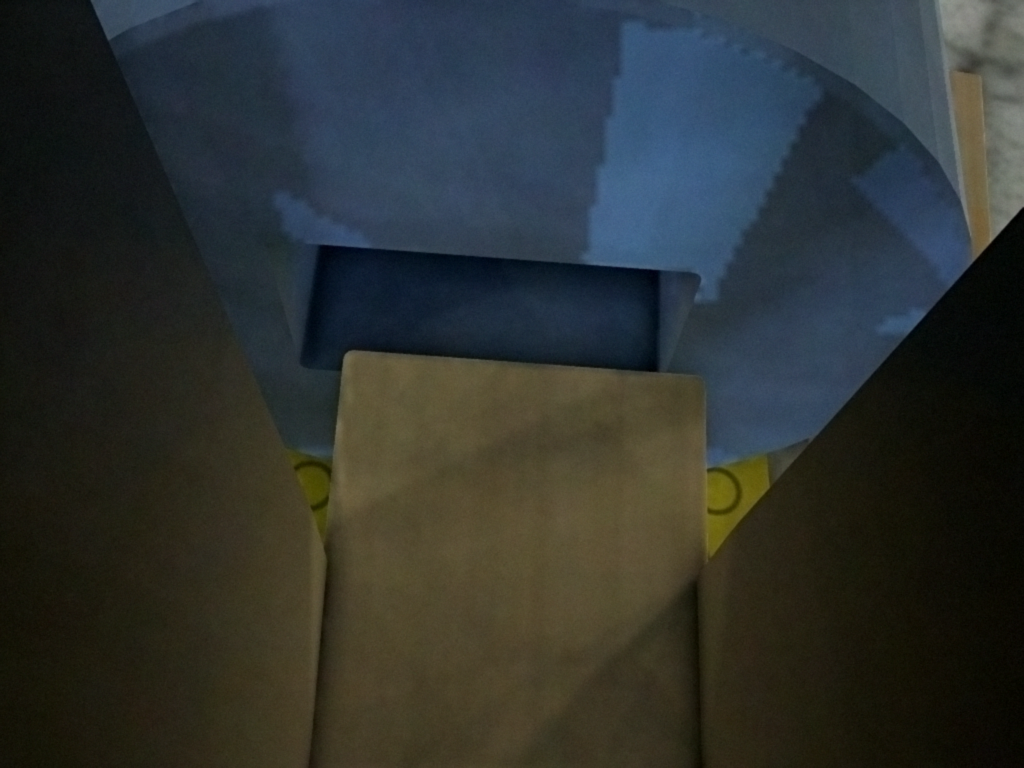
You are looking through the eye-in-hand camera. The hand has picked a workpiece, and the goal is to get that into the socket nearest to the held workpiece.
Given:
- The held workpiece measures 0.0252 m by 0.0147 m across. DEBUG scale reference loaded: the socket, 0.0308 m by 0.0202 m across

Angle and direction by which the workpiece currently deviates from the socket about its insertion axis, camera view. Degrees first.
3° clockwise
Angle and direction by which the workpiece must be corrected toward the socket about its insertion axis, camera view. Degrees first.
3° counterclockwise
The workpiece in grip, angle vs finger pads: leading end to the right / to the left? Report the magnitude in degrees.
right, 1°
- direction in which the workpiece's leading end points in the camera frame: [0.05, -0.94, 0.34]
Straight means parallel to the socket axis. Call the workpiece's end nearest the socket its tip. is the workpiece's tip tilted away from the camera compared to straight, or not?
no
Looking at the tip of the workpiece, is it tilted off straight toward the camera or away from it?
Toward
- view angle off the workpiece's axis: 71°
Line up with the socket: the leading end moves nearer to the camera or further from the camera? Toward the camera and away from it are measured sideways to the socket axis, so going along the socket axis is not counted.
further
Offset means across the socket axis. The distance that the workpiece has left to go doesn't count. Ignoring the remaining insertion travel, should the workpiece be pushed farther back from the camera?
Yes.
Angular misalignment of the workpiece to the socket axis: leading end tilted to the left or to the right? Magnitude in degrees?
left, 1°
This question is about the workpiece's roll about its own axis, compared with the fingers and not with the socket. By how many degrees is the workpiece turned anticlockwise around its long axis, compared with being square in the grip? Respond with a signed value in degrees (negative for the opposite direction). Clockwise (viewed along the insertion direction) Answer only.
-1
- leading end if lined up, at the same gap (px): (476, 395)
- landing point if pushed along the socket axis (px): (522, 324)
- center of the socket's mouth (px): (482, 325)
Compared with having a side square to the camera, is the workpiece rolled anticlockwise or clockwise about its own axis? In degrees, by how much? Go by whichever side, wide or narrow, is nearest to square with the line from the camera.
clockwise, 4°
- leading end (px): (517, 394)
